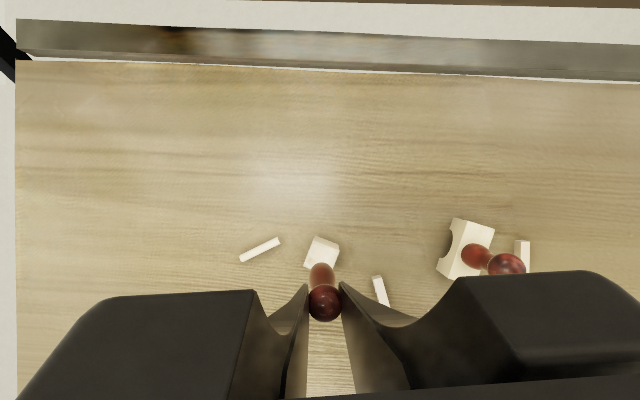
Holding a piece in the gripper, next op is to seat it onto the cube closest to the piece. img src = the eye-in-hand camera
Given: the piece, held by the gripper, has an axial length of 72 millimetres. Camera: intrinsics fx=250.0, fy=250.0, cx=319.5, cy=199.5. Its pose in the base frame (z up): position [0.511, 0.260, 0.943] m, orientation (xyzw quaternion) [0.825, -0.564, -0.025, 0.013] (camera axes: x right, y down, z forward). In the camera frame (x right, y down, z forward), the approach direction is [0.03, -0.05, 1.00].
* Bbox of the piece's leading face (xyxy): [310, 261, 333, 285]
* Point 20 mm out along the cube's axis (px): (320, 265)

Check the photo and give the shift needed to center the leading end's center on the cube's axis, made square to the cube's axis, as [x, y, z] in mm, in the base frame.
[-6.7, -1.0, 0.0]
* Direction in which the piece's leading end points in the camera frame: [-0.03, 0.05, 1.00]

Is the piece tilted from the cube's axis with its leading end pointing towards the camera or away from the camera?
Away

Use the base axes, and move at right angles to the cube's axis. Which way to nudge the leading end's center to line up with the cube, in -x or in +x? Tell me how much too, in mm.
-x, 6.7 mm
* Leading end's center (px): (321, 273)

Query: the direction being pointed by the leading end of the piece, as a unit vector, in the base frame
[-0.11, 0.02, -0.99]
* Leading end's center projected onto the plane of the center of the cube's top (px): (322, 252)

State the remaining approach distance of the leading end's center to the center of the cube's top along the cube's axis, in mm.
Hard to tell from this far: roughly 45 to 73 mm. A closer look would settle it.
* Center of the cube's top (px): (321, 259)

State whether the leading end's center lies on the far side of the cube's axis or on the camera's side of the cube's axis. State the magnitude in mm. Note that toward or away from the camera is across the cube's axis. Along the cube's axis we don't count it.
Camera's side, 6.6 mm

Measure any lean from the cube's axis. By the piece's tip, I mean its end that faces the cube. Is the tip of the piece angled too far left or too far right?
Too far left

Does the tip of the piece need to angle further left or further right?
Further right

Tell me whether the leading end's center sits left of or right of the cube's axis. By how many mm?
Right, 1.0 mm
